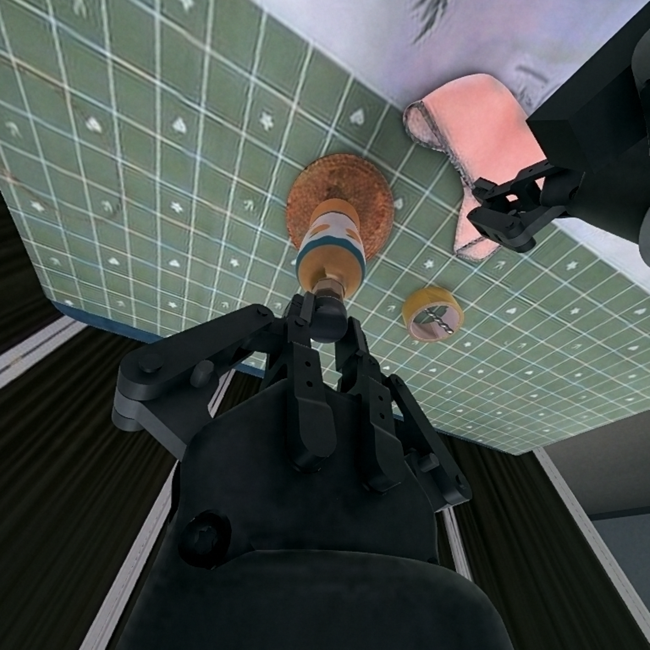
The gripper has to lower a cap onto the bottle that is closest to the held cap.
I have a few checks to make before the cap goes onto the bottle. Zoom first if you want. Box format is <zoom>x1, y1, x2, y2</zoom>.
<zoom>280, 270, 380, 370</zoom>
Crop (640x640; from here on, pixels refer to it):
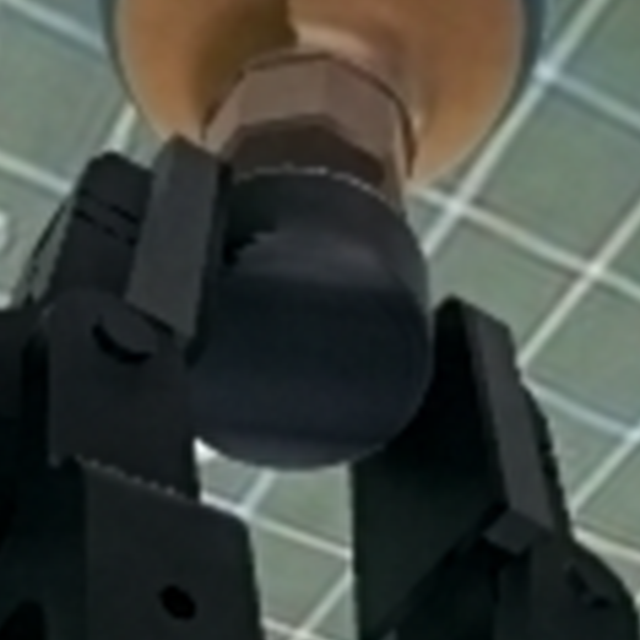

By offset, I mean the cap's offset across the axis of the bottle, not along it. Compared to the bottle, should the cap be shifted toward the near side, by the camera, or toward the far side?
Toward the near side, 4.8 mm.

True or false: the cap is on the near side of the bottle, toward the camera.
False

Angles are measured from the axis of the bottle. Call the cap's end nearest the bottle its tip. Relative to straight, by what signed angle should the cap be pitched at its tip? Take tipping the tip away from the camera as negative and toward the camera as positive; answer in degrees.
+4°

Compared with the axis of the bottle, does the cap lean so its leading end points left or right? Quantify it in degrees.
0 degrees

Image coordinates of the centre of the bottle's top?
[302, 205]

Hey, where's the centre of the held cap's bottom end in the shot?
[296, 277]

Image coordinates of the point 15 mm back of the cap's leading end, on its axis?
[289, 356]

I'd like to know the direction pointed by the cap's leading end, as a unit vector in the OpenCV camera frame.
[0.06, -0.59, 0.80]

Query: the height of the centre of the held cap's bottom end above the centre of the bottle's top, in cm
0.73 cm

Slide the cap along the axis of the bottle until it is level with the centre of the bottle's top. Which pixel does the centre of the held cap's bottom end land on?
[300, 239]

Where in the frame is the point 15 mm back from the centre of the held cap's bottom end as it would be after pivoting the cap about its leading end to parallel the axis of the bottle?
[288, 363]
